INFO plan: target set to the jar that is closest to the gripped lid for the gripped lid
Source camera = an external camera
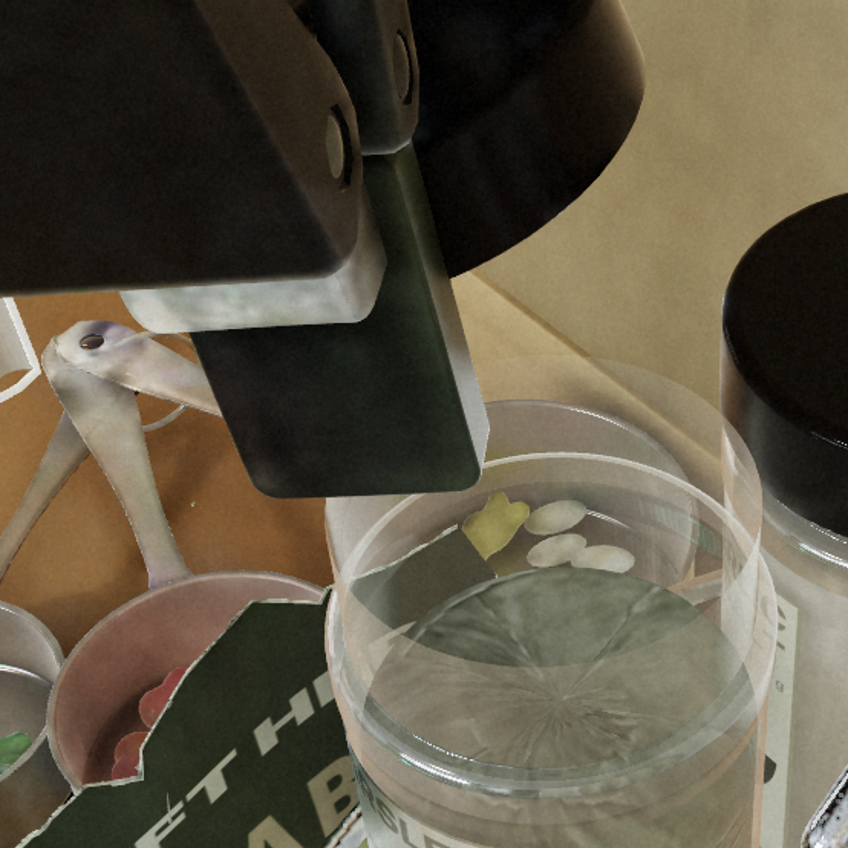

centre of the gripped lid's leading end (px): (423, 143)
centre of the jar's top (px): (552, 601)
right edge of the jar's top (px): (775, 579)
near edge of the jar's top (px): (573, 786)
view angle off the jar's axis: 41°
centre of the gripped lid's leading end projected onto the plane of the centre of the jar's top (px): (453, 410)
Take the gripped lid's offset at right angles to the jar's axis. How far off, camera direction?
28.5 mm too far from the camera.
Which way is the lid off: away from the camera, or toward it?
away
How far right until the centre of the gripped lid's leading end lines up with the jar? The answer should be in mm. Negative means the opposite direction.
8.2
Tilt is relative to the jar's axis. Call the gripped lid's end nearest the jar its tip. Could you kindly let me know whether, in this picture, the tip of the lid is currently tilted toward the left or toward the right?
The tip is tilted toward the right.
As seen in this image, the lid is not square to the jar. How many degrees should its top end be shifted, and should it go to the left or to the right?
19 degrees, to the right
